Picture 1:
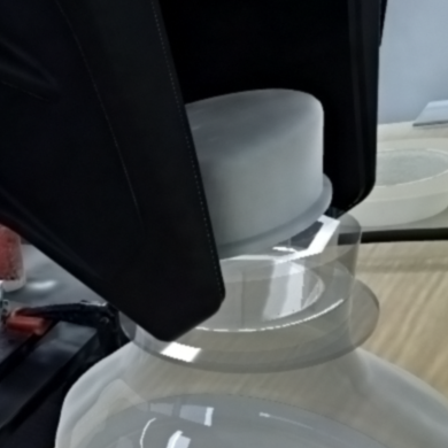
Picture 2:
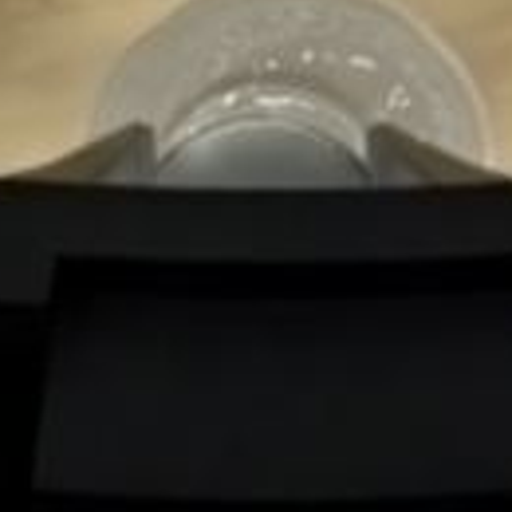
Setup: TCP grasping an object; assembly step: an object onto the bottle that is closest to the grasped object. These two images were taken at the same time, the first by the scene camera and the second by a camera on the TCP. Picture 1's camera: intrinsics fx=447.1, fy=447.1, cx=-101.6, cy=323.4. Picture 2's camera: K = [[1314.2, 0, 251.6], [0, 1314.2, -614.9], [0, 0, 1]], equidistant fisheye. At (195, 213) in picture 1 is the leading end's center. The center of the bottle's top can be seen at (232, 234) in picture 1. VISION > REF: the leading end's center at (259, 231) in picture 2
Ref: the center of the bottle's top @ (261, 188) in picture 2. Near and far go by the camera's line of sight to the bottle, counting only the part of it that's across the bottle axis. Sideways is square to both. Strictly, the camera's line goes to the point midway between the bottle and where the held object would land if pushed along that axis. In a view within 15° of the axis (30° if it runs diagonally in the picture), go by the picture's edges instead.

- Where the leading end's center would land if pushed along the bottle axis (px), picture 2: (261, 229)

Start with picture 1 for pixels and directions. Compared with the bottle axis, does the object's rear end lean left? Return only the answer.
Yes

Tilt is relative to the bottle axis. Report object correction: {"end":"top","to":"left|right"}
{"end":"top","to":"right"}

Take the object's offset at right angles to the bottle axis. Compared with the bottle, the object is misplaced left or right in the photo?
Left

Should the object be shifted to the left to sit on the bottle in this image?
No
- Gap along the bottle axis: 2.6 mm
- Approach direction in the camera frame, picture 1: [0.33, 0.82, 0.46]

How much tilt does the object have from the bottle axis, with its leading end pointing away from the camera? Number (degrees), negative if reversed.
4
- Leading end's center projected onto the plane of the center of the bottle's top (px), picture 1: (195, 229)

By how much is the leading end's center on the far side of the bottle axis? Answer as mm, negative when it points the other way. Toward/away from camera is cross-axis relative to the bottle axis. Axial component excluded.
3.0

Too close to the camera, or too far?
Too far.
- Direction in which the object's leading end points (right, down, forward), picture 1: [0.40, 0.79, 0.47]
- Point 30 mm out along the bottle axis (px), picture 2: (237, 204)
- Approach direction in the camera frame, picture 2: [0.08, 0.53, 0.85]

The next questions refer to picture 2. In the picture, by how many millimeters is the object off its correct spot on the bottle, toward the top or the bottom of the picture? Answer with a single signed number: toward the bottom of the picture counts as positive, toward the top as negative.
+5.2 mm
